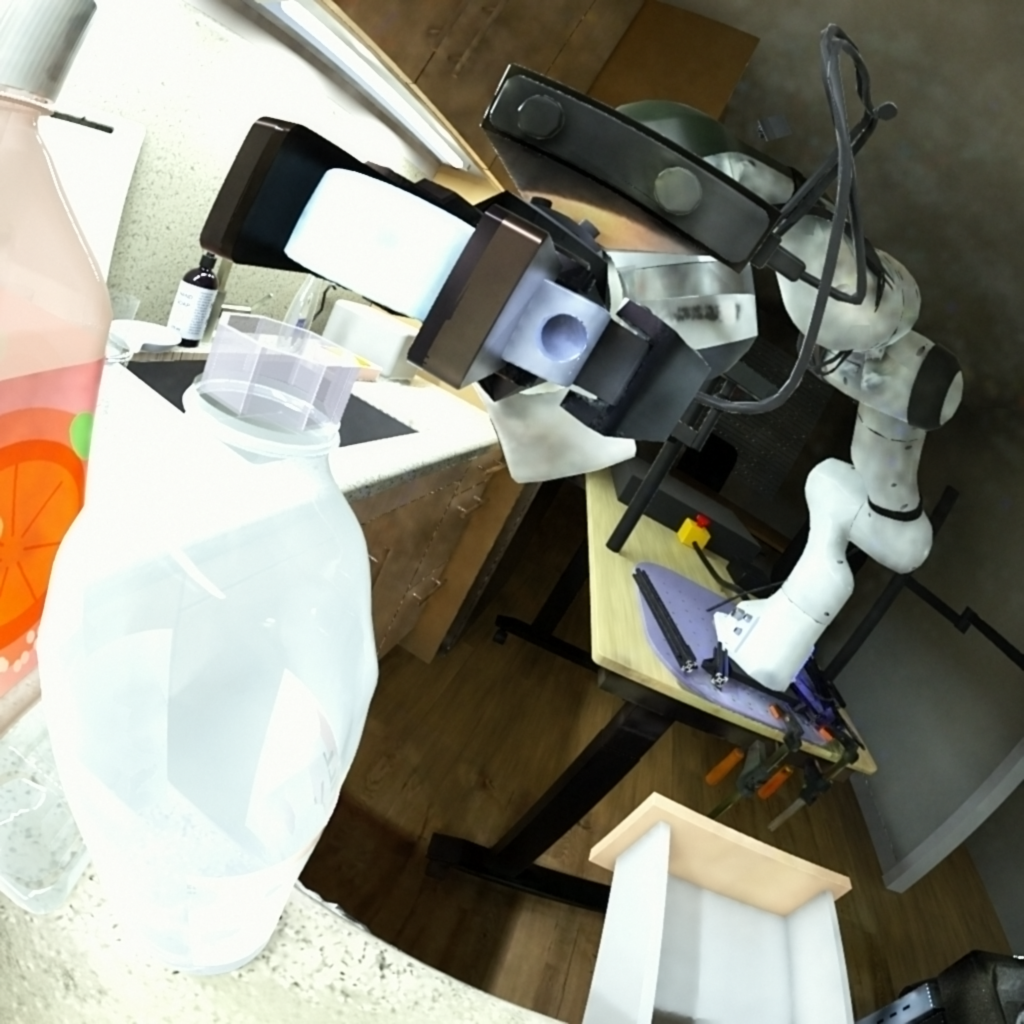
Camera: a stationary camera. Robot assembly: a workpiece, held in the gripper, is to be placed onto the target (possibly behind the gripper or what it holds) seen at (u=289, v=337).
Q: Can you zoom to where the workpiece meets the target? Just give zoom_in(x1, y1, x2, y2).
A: zoom_in(90, 100, 570, 580)
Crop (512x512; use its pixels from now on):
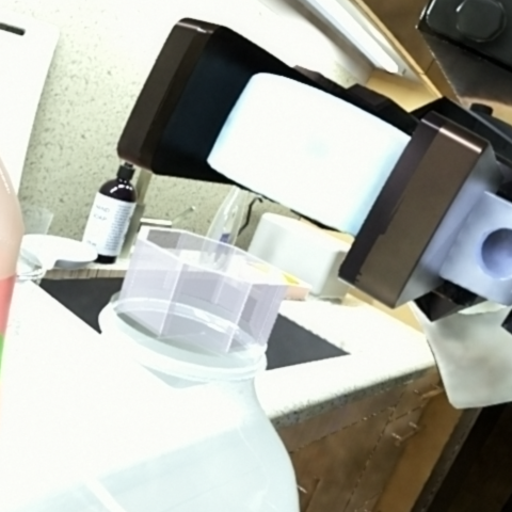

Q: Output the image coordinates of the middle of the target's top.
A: (212, 253)

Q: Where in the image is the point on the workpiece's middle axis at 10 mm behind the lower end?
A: (339, 145)

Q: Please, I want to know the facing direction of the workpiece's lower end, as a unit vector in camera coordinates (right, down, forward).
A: [-0.49, 0.81, 0.32]

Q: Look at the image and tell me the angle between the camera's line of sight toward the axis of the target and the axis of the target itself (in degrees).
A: 79.1 degrees

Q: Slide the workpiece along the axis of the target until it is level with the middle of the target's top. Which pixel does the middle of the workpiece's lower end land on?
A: (273, 283)

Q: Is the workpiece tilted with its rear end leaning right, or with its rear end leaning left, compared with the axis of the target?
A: right

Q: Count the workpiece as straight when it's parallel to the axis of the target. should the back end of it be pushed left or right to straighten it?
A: left

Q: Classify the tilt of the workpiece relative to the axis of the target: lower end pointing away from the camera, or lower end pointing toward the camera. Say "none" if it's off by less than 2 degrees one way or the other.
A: none

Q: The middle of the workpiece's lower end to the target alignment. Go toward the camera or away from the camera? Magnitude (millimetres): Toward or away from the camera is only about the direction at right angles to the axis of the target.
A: away, 6 mm

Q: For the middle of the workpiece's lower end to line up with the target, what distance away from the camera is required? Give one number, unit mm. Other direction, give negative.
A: 6

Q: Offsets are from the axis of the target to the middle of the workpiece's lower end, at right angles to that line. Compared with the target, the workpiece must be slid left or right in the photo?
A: Left

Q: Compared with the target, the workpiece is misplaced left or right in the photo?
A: Right
